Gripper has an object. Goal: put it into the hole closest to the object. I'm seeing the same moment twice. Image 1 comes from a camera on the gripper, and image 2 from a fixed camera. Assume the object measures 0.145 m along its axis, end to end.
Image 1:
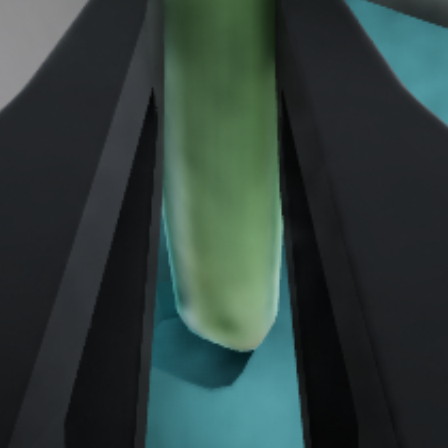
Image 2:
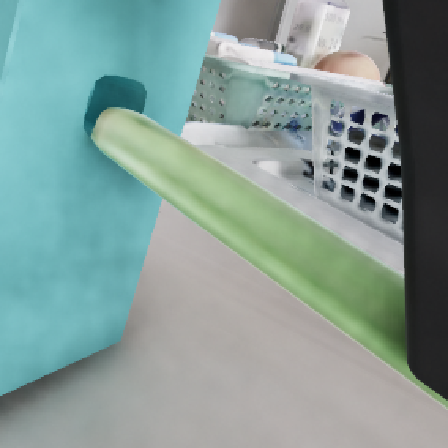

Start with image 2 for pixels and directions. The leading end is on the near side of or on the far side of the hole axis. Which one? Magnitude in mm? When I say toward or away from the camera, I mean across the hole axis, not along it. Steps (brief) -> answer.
Image 2: leading end at (109, 123), hole at (116, 108)
Image 1: leading end at (228, 324), hole at (191, 334)
Let g be the gap along the axis, d the offset away from image 2's camera, and s the offset downward in image 2
s ≈ 3.6 mm
In image 2 it looks -0.3 mm out along the axis: 0.75 g + 0.66 d - 0.02 s = -0.3
In image 1 it looks 5.5 mm across the axis (right is positive): -0.7 d + 0.71 s = 5.5
Solving: g = 3.4 mm, d = -4.2 mm
=> near side, 4.2 mm

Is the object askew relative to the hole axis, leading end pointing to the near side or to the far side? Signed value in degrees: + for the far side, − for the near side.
-7
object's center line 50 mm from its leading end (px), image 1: (218, 111)
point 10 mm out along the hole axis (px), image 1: (188, 313)
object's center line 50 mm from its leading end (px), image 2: (323, 268)
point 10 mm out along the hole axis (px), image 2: (149, 121)
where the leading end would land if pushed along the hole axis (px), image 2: (99, 119)
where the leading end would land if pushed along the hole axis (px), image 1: (228, 331)
